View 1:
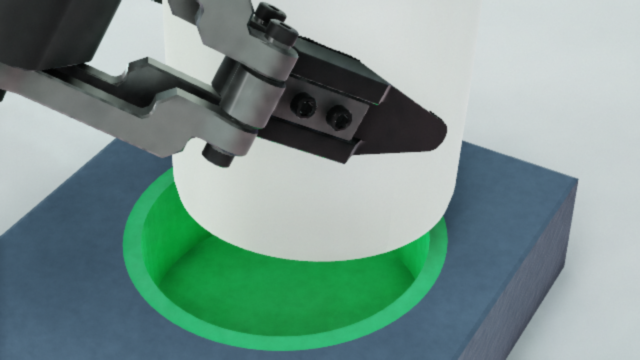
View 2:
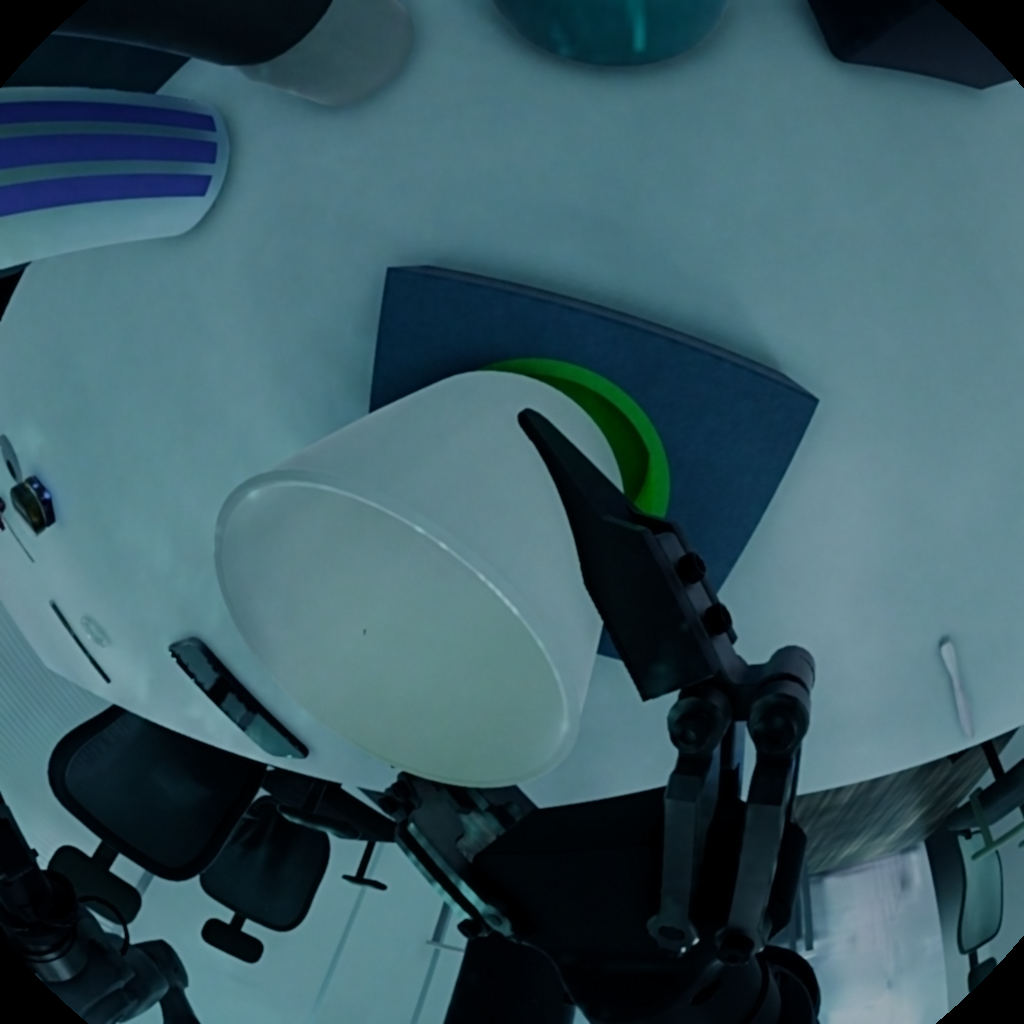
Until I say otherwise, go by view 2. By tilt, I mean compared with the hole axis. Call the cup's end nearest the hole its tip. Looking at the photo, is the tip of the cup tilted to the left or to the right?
To the right.
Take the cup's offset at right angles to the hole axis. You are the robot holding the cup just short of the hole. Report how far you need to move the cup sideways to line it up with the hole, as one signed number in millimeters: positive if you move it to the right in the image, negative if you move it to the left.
+10.1 mm
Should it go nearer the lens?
No
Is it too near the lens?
Yes
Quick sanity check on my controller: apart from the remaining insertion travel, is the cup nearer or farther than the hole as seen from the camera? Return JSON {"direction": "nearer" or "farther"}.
{"direction": "nearer"}
